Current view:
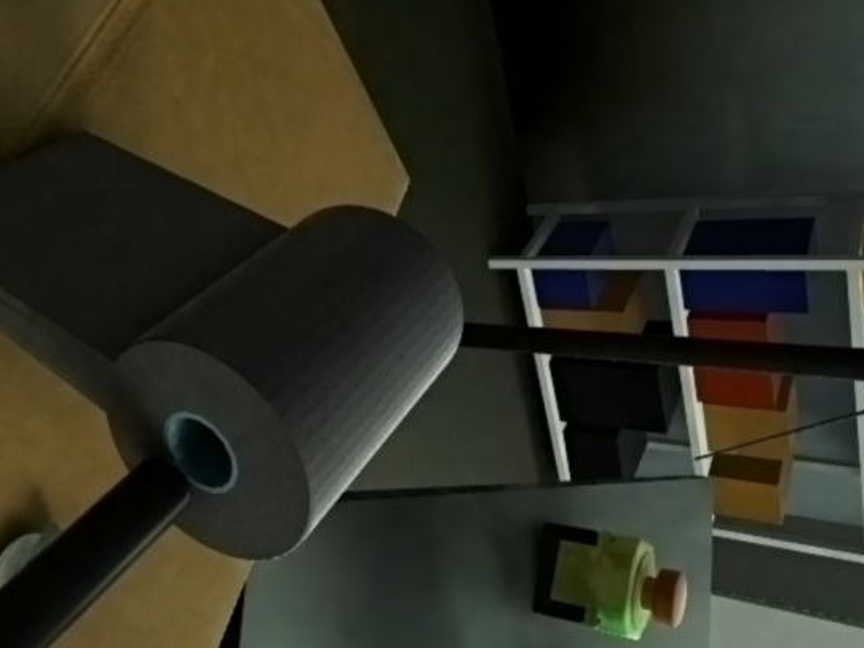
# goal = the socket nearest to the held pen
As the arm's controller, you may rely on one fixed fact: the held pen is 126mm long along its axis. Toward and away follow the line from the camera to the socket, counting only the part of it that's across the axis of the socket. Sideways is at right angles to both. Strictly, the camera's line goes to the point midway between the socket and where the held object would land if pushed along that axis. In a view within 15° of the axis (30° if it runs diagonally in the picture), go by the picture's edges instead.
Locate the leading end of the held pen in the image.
(171, 478)
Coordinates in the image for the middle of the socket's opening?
(199, 453)
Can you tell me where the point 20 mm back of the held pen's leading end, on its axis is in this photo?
(85, 560)
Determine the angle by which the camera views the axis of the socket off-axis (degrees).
53
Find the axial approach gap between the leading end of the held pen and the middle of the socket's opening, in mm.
1
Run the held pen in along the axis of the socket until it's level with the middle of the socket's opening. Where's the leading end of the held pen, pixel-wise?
(176, 474)
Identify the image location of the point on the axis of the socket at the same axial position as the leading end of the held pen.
(195, 456)
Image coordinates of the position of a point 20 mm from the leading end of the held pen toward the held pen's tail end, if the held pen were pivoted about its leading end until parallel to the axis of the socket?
(88, 557)
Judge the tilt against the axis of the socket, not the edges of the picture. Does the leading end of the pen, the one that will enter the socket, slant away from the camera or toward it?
toward
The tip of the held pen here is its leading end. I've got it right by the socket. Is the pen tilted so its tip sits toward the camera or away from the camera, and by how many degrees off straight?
Tip toward the camera, 3°
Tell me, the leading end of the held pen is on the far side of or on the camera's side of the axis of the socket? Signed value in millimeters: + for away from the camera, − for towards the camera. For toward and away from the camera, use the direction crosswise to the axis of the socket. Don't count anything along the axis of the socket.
9
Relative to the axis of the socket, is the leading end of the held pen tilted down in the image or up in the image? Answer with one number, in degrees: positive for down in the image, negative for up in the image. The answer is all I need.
0
